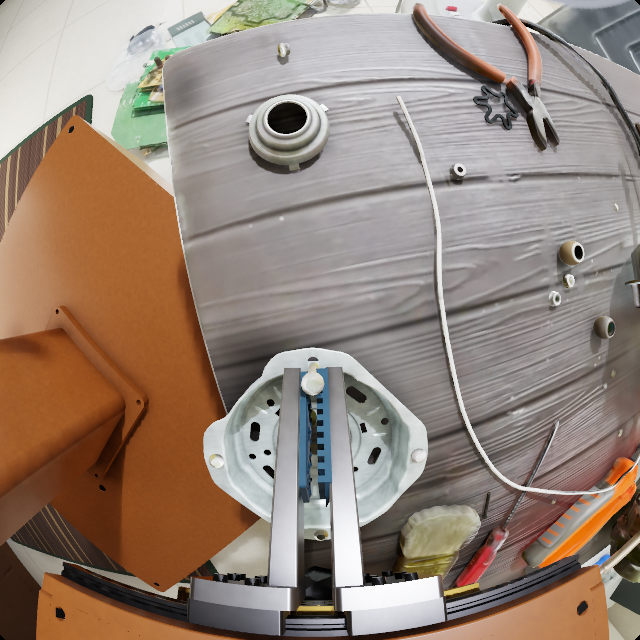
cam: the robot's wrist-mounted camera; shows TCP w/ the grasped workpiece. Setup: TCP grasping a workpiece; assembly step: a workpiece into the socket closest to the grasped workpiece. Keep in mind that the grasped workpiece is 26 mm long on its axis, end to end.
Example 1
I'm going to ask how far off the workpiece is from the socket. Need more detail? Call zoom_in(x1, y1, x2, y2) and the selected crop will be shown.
zoom_in(250, 320, 350, 420)
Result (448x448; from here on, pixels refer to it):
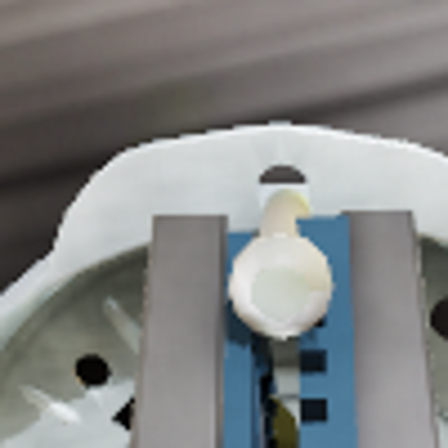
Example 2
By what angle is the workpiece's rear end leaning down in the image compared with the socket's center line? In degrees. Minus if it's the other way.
-1
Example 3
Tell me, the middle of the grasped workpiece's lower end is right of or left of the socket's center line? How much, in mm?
0 mm
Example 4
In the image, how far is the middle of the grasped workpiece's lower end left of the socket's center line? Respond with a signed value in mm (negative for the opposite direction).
0
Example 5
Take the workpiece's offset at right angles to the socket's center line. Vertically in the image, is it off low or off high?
Low
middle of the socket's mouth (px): (282, 190)
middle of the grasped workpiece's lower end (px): (287, 209)
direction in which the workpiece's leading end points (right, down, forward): [0.00, -0.08, 1.00]
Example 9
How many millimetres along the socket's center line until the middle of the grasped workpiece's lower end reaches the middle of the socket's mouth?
Hard to tell when looking along the axis: probably 0 to 7 mm. A look from the side would help.
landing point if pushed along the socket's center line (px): (287, 208)
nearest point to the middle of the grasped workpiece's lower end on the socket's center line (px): (282, 191)
